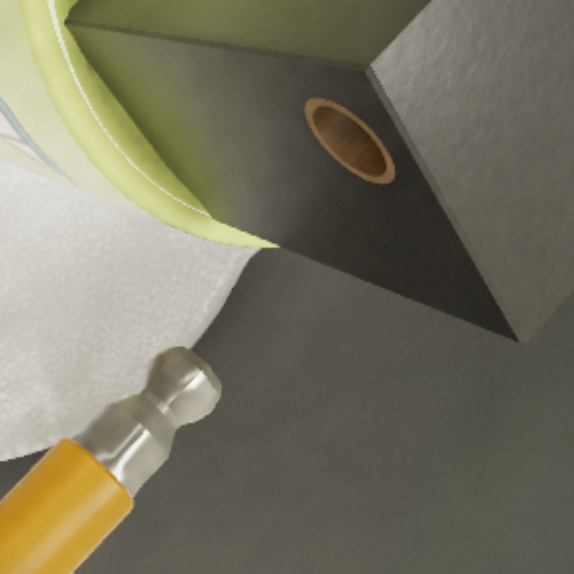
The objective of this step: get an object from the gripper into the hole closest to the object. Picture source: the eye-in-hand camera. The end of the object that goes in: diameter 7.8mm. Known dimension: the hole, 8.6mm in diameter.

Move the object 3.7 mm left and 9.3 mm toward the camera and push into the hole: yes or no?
No. That move goes the wrong way. Tilt the object's back end 5° away from the camera, pivoting on its leading end. Shift the object 3.7 mm left and 9.3 mm away from the camera. Then push it straight in.

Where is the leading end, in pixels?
(199, 365)

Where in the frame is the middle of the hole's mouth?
(349, 141)

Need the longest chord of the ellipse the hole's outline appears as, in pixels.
95 px

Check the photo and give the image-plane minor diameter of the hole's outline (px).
37 px

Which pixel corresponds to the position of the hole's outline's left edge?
(313, 109)

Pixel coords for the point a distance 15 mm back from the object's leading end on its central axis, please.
(68, 503)

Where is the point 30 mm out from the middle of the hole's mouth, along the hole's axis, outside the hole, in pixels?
(120, 384)

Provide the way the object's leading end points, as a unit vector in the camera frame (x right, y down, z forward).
[0.68, -0.71, 0.17]

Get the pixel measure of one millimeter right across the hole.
11.2

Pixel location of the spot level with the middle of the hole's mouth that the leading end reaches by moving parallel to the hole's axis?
(412, 137)

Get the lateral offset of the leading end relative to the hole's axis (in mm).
10.0 mm
